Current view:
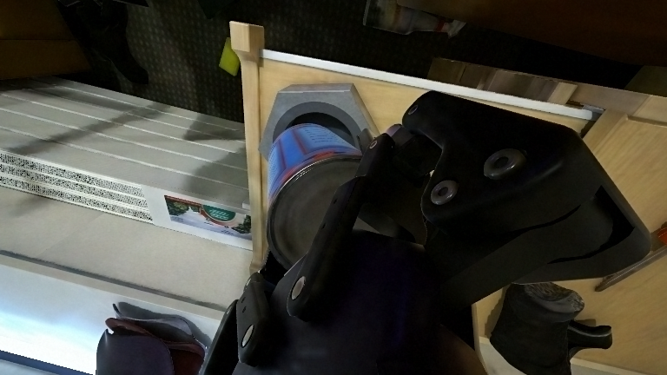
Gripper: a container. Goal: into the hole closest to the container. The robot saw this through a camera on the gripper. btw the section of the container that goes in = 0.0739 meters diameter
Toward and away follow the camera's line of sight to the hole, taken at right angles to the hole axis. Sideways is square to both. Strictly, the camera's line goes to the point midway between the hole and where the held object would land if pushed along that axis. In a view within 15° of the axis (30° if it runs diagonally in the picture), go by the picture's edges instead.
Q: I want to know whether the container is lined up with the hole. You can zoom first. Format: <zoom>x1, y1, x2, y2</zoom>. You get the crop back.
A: <zoom>180, 50, 380, 250</zoom>
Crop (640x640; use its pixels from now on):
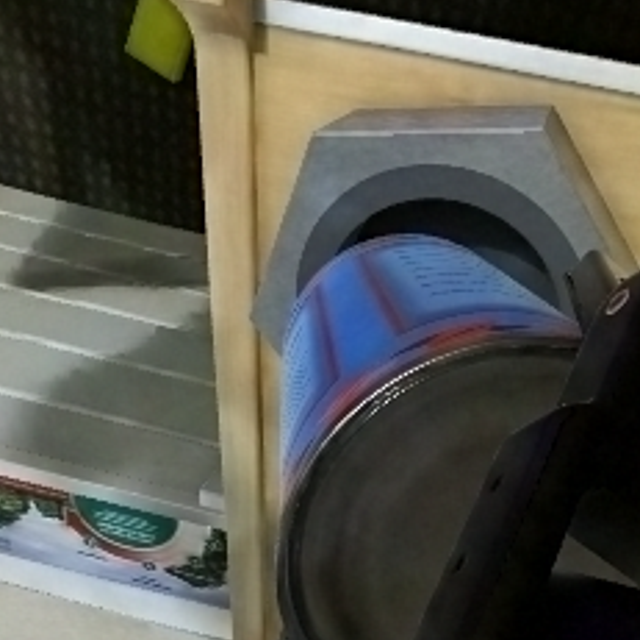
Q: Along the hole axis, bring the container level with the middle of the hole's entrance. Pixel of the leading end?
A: (427, 325)
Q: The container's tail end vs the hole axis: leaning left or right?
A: Right
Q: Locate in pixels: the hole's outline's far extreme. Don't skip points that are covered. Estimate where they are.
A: (395, 410)
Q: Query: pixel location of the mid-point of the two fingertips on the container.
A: (467, 436)
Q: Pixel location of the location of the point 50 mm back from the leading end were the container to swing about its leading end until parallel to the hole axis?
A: (361, 450)
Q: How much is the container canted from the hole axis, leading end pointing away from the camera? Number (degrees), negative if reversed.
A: 19
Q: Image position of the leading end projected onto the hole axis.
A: (424, 356)
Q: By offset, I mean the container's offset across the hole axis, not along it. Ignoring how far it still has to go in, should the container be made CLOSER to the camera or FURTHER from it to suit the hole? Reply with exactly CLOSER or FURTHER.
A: CLOSER
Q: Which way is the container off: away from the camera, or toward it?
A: away
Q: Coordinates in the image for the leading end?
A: (409, 359)
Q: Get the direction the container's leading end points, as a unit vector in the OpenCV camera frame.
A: [-0.25, -0.39, 0.89]
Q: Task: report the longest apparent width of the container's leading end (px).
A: 245 px
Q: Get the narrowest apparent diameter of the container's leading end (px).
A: 234 px
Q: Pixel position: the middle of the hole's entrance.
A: (441, 321)
